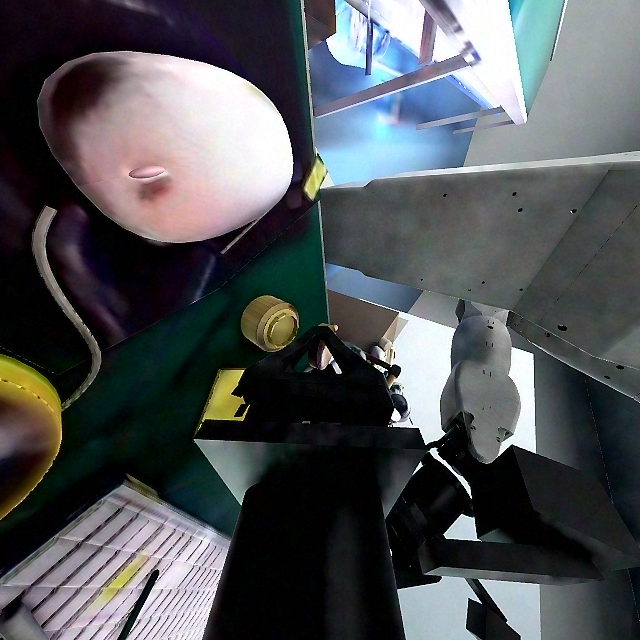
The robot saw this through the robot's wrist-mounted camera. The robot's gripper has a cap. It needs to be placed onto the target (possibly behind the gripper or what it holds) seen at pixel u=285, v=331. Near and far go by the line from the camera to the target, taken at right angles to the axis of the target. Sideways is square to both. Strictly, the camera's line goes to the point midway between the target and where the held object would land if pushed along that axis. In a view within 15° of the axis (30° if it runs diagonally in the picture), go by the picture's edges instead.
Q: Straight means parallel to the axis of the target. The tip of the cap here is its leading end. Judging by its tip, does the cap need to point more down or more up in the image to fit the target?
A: up
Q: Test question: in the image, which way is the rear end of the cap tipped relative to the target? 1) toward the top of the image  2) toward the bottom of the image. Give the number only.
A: 1
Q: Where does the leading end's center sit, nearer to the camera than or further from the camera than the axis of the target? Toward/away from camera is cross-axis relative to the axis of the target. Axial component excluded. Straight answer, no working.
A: Further
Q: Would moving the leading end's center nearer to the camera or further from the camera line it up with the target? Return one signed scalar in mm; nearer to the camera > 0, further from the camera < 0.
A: 13.4
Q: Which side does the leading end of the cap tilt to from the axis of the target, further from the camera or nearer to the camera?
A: Nearer
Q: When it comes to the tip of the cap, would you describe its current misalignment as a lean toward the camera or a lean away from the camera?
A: Toward
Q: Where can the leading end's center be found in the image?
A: (318, 345)
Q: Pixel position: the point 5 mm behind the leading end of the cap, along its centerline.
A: (323, 346)
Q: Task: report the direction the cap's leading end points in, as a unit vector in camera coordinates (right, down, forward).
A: [-0.89, -0.18, 0.42]
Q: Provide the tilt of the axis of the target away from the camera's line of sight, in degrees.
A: 49°
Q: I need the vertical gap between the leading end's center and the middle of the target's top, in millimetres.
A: 30.7 mm
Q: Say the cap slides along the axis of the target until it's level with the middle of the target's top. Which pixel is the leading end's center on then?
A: (295, 332)
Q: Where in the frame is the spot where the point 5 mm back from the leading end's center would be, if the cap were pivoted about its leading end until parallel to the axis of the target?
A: (323, 347)
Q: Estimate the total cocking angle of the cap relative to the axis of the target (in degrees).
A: 14°
